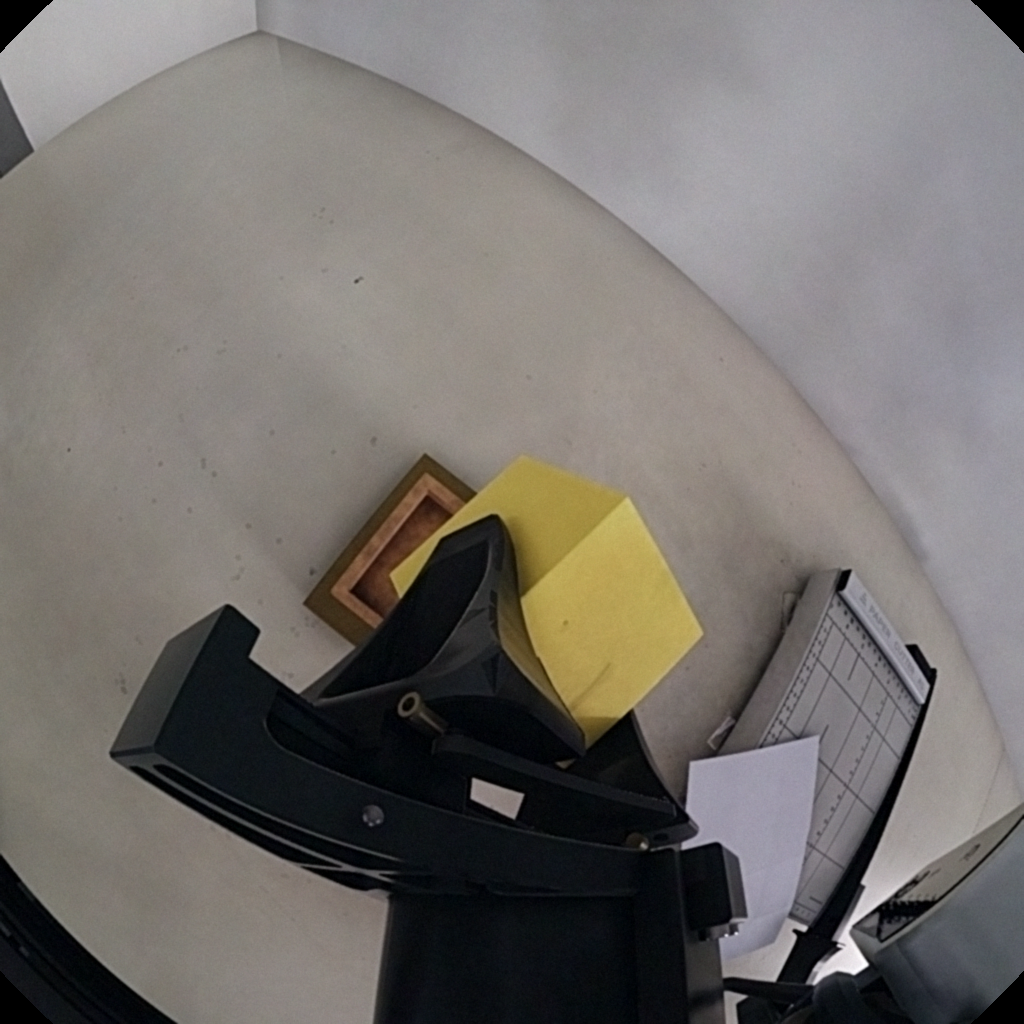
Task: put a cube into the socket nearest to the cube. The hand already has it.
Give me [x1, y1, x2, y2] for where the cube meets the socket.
[250, 370, 660, 780]
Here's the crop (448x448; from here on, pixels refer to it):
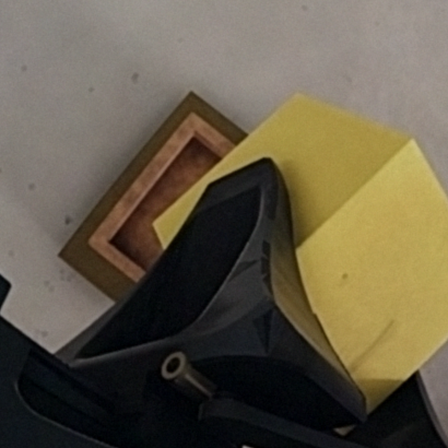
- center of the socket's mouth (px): [207, 228]
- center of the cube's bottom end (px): [280, 220]
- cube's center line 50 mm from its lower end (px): [358, 294]
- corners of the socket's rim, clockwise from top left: [194, 129], [305, 215], [223, 330], [105, 240]
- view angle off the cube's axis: 32.7 deg
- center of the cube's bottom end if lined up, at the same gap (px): [221, 214]
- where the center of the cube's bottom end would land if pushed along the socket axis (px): [253, 232]
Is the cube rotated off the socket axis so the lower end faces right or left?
left
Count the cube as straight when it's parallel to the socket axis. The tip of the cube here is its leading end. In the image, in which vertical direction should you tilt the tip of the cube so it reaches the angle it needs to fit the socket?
Down
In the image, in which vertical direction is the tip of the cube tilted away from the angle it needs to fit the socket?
Up
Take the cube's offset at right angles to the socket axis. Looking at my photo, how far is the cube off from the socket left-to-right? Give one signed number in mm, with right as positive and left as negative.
+19 mm
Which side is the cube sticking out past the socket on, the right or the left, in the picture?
right
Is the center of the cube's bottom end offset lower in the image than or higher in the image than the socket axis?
lower
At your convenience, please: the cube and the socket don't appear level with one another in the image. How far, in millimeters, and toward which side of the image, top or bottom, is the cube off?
Toward the bottom, 1 mm
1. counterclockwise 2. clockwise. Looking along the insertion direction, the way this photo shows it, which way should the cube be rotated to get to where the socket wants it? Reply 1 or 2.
1
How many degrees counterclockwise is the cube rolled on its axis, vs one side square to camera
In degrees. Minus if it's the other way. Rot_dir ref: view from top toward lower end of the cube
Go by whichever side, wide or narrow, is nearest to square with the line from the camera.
-4.0
